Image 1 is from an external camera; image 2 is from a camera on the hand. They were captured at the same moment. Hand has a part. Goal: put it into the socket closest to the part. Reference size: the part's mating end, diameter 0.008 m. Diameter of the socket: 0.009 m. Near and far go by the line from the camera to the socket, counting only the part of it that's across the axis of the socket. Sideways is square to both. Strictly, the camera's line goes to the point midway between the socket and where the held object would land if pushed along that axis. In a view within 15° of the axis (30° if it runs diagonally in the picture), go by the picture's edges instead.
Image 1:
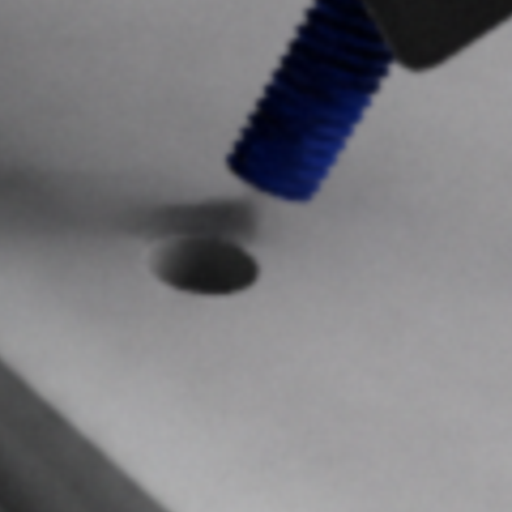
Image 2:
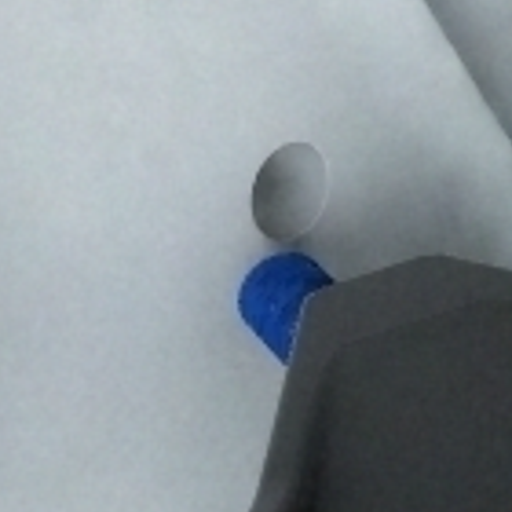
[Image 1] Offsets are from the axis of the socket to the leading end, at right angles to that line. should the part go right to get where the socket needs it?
no
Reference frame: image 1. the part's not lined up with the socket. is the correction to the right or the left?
to the left
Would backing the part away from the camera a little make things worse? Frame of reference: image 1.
Yes
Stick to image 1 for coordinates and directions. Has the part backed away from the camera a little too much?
Yes
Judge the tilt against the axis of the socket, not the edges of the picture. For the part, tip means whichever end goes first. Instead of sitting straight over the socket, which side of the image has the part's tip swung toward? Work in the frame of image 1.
Left
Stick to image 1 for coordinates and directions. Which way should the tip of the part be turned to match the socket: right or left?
Right
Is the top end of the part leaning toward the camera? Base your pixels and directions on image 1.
No
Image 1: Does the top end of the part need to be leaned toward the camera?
Yes
